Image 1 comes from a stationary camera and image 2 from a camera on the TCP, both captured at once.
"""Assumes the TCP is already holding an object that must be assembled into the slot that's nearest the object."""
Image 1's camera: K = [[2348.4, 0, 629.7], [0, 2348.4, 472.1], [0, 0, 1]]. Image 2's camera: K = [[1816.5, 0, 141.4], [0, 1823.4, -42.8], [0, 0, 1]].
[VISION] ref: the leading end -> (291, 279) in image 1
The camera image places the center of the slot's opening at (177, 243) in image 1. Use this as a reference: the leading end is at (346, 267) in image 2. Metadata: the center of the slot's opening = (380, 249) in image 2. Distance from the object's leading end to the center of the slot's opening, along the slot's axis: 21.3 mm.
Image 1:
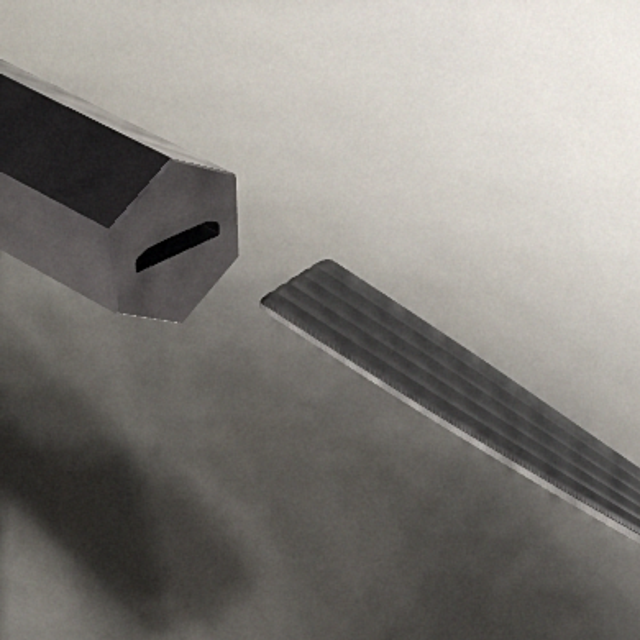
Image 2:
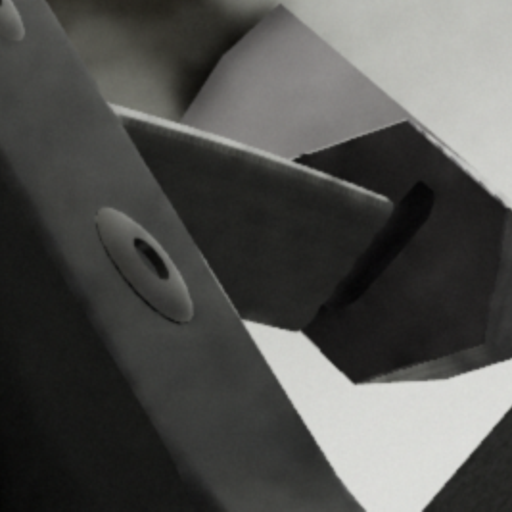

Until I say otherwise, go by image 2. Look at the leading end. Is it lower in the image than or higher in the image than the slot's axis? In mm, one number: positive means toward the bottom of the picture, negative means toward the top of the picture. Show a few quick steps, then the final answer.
Leading end at (346, 267), slot at (380, 249)
Gap along the axis ≈ 21.3 mm
Pushed straight in, it lands at (388, 278)
Its miss has a component of 28.9 px toward the bottom of the picture
Scale that way ≈ 10.29 px/mm
Offset = 28.9 / 10.29 = 2.8 mm
Final answer: +2.8
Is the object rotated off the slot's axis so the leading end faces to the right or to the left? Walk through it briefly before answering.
Leading end at (346, 267)
30 mm back along its center line: (191, 218)
If it were straight, that would be at (264, 247)
The difference has a component of 74.8 px to the left
At about 13.24 px/mm, that's 74.8 / 13.24 = 5.6 mm
Its back end leans asin(5.6 / 30) = 11° that way, so its leading end points to the right
Final answer: right
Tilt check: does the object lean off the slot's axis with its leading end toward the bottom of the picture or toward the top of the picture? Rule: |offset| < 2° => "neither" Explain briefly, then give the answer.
Leading end at (346, 267)
30 mm back along its center line: (191, 218)
If it were straight, that would be at (264, 247)
The difference has a component of 31.1 px toward the top of the picture
At about 13.86 px/mm, that's 31.1 / 13.86 = 2.2 mm
Its back end leans asin(2.2 / 30) = 4° that way, so its leading end points toward the bottom of the picture
Final answer: down
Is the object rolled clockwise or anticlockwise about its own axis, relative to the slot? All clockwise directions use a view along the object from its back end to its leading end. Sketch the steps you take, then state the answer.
Across its leading end, its midline runs from (297, 331) to (395, 203)
Matched to the slot, that would run from (295, 328) to (398, 206)
So it's rolled about 3° anticlockwise
Final answer: anticlockwise
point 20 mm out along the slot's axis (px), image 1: (277, 295)
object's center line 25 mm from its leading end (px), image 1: (431, 371)
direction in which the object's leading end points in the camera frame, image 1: [-0.79, -0.52, 0.32]
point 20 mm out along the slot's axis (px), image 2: (339, 236)
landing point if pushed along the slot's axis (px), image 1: (185, 224)
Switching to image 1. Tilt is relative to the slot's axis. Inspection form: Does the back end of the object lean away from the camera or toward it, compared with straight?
The back end leans 10° away from the camera.
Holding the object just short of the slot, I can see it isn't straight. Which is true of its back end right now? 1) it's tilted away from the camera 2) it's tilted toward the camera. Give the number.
1
